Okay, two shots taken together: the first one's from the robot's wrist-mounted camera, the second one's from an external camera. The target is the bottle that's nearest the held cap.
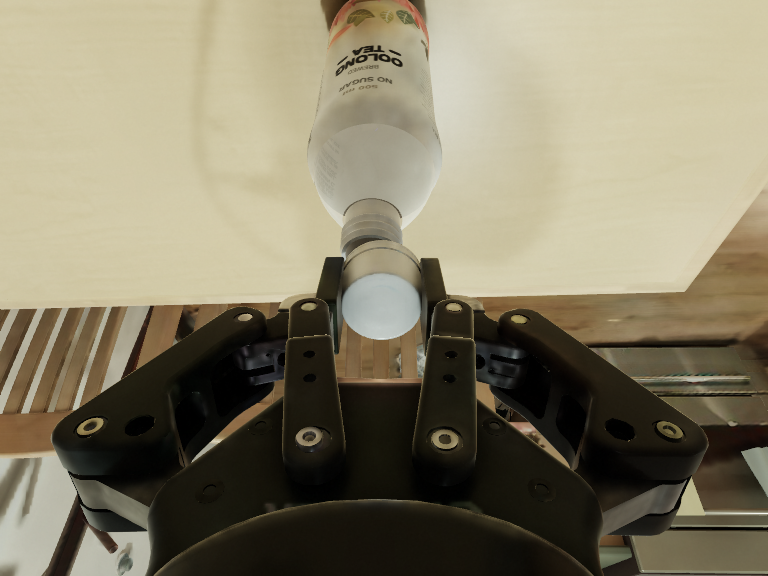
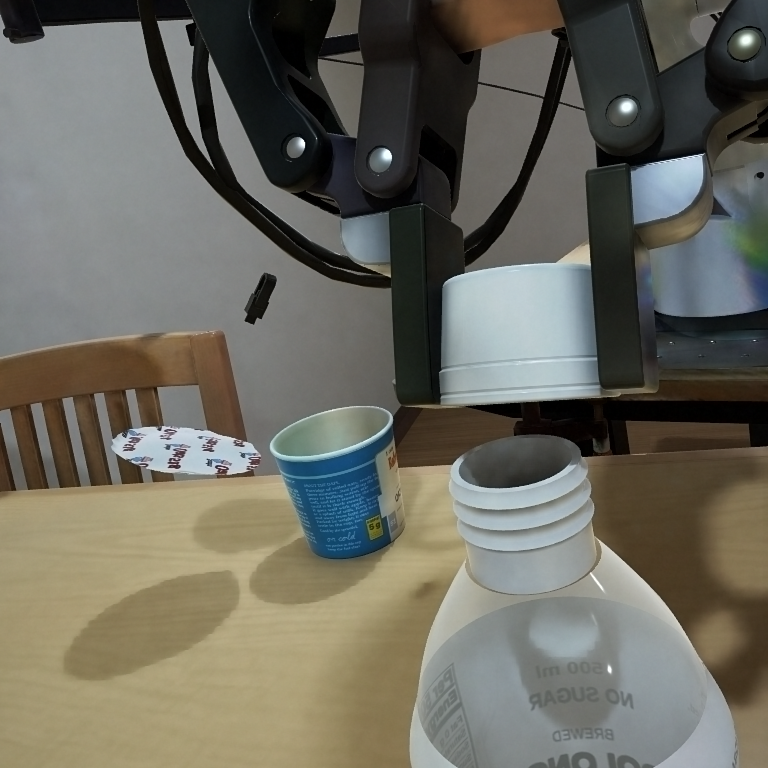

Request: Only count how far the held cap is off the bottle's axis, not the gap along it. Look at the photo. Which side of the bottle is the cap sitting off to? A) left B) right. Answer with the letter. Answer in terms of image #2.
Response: B

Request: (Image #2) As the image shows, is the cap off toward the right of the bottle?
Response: Yes

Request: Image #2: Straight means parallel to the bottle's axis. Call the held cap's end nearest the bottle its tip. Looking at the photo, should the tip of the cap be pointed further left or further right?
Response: It should be pointed further right.

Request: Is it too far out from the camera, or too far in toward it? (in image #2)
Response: Too far in toward the camera, 1 mm.

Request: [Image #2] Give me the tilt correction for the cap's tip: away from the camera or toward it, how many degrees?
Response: Away from the camera, 20.4°

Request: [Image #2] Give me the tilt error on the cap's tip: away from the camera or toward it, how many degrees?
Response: Toward the camera, 20.4°
